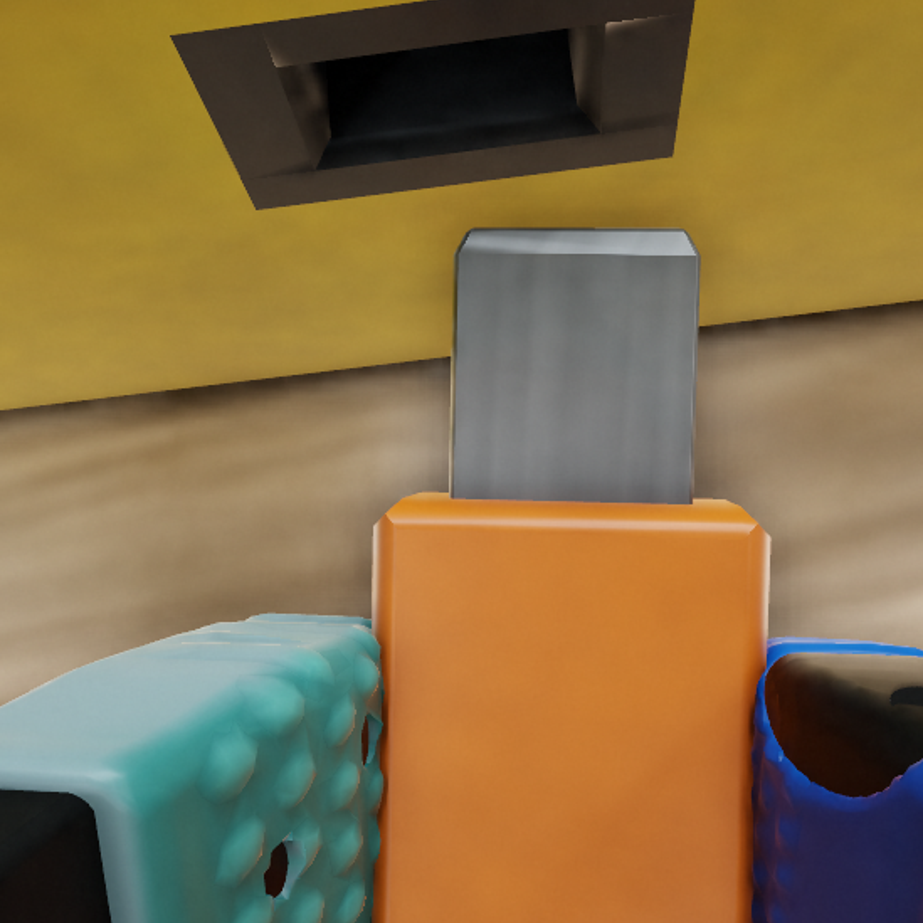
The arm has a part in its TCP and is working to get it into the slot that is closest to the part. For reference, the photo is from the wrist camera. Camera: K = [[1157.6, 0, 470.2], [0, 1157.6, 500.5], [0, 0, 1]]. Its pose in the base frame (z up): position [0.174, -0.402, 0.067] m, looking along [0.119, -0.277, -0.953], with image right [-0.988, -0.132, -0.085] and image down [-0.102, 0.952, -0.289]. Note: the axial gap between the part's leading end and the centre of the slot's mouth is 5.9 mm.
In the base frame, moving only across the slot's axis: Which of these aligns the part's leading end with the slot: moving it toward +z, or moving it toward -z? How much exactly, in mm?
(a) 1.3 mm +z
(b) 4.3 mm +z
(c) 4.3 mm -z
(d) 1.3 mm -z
b
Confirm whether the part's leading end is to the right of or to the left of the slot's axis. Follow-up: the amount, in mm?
right, 5.8 mm
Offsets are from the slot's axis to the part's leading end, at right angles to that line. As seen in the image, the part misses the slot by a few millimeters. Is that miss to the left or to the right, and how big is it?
To the right, 5.8 mm
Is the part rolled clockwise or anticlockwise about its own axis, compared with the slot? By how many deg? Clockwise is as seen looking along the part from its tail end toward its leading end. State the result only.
anticlockwise, 1.9°
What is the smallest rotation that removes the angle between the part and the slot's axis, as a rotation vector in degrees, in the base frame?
[20, 4, 8]
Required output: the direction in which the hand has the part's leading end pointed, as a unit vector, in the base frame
[0.08, -0.94, 0.34]
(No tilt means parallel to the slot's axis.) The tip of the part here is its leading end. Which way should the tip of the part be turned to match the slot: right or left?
Left
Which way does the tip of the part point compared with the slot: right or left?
Right
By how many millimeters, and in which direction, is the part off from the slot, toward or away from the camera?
4.4 mm away from the camera
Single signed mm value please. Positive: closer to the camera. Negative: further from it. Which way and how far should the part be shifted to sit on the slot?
4.4
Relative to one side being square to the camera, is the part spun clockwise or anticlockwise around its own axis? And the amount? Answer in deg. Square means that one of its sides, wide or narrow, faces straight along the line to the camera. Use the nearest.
anticlockwise, 0.9°
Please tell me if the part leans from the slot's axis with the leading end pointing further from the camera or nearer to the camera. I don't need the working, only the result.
nearer
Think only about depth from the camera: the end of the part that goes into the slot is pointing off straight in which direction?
Toward the camera
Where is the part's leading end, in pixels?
(576, 233)
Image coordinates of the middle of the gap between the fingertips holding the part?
(568, 720)
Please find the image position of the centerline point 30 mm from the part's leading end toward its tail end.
(563, 793)
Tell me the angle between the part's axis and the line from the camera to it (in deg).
80.2°
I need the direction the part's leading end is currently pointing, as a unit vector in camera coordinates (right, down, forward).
[0.02, -1.00, -0.06]
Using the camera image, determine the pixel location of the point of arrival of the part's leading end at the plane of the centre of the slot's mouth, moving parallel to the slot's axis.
(563, 137)
